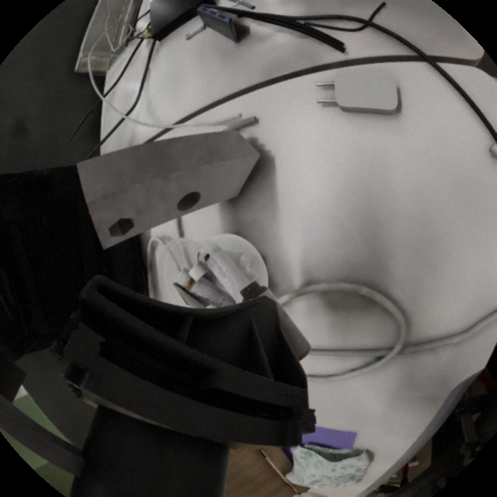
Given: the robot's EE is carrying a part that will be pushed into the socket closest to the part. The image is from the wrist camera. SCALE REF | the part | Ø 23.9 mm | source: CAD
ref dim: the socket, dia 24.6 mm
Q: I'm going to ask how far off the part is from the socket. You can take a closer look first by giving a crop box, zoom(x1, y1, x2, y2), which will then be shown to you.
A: zoom(120, 120, 410, 410)
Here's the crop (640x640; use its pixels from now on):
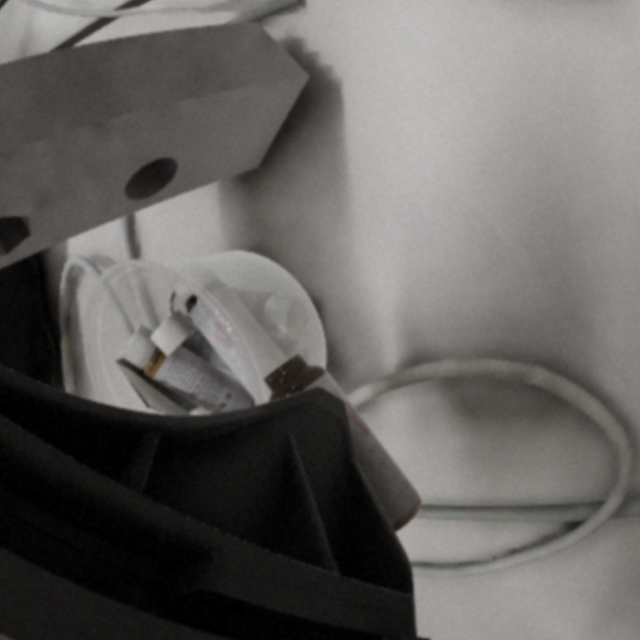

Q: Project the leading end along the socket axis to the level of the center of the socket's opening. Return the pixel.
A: (150, 176)

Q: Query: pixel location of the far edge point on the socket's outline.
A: (159, 191)

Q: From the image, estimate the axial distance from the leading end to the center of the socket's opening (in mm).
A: 90.2 mm

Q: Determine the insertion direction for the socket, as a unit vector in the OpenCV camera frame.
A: [-0.58, -0.80, 0.17]

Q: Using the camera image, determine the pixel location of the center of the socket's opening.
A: (151, 179)

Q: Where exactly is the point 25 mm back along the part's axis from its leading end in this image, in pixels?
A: (323, 423)

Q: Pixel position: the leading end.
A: (281, 366)

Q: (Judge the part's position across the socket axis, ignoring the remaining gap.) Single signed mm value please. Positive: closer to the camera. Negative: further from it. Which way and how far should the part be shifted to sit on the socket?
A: -2.7

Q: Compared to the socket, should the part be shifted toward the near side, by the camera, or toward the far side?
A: Toward the far side, 2.7 mm.

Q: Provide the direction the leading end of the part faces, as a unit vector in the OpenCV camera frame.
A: [-0.59, -0.79, 0.20]

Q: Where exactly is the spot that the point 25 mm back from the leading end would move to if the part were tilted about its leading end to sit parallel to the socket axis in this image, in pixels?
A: (323, 423)

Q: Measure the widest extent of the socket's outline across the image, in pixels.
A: 61 px

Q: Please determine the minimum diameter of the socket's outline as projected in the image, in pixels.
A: 29 px

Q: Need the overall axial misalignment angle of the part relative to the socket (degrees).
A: 1.8°
